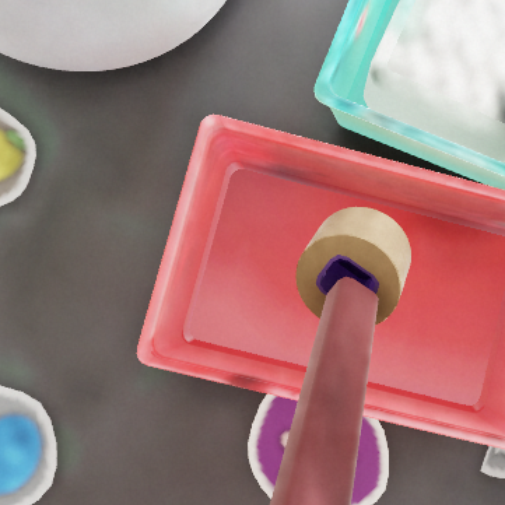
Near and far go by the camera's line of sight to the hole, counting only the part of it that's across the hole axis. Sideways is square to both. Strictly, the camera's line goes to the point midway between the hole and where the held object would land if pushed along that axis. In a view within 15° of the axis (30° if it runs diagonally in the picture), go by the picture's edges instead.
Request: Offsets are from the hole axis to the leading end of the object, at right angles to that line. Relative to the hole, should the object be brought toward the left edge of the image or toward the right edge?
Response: It should be brought toward the left edge.
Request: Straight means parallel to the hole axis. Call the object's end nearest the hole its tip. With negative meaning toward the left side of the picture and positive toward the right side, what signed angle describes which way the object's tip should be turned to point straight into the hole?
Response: +7°
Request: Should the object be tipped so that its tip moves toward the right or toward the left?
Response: Its tip should move toward the right.
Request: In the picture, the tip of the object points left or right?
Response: left
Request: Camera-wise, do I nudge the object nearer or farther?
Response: nearer
